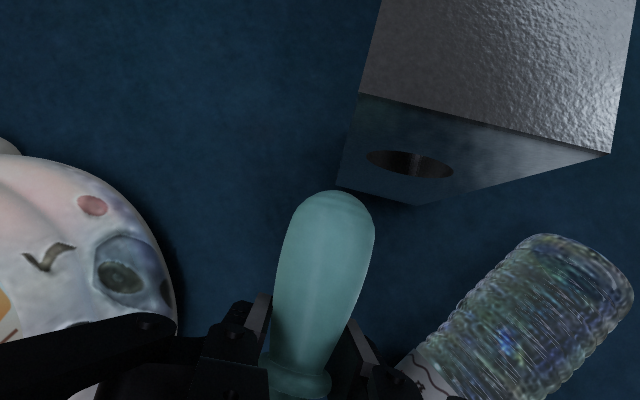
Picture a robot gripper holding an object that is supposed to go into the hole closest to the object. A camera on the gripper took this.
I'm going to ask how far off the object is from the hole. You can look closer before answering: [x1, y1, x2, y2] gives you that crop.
[210, 20, 590, 400]
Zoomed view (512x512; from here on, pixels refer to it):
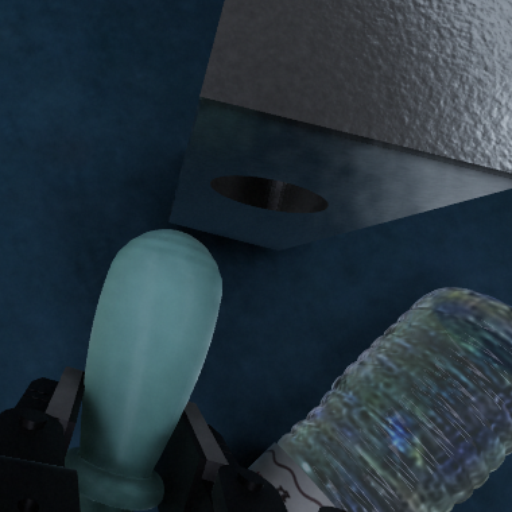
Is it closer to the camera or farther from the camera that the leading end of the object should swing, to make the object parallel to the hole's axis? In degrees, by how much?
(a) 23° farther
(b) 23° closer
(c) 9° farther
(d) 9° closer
d
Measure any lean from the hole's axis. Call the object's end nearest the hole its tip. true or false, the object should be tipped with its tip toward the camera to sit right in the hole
true
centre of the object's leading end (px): [178, 232]
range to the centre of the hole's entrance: 12.5 cm
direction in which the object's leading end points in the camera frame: [0.26, -0.93, 0.24]
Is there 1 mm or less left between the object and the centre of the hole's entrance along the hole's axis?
no
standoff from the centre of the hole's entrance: 17 mm
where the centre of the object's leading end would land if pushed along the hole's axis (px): [192, 177]
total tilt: 9°
